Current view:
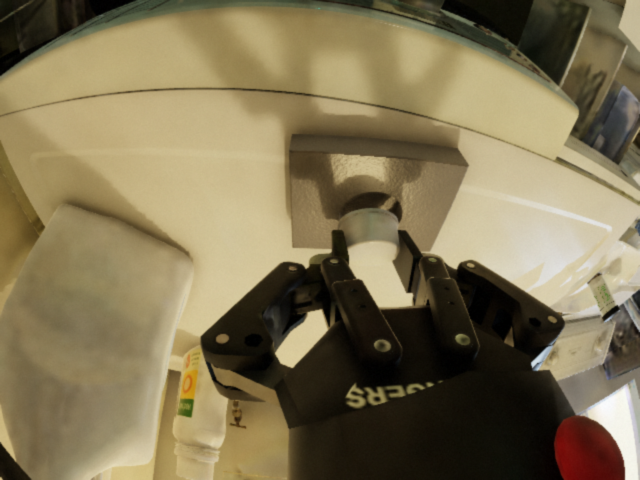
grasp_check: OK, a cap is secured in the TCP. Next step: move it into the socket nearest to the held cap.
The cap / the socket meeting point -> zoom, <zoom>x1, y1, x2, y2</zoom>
<zoom>290, 150, 430, 290</zoom>
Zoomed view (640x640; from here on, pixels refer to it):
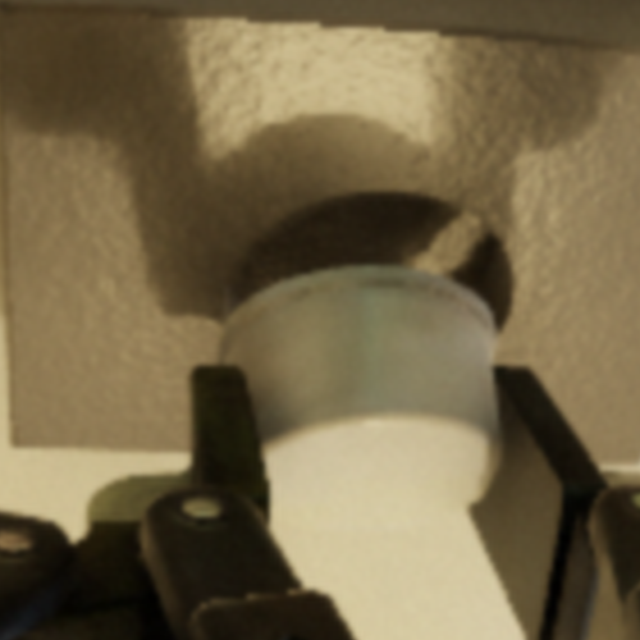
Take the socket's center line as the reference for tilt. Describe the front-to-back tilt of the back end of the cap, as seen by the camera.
Leaning away from the camera
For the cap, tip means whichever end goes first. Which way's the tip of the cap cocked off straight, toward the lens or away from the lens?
Toward
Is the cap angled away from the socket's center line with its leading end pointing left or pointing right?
right
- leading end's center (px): (356, 344)
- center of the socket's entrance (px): (370, 304)
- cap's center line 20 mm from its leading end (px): (368, 478)
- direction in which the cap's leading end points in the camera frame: [0.00, -0.88, 0.48]
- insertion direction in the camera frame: [0.01, -0.75, 0.66]
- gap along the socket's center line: 7 mm
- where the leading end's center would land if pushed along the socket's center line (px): (350, 309)
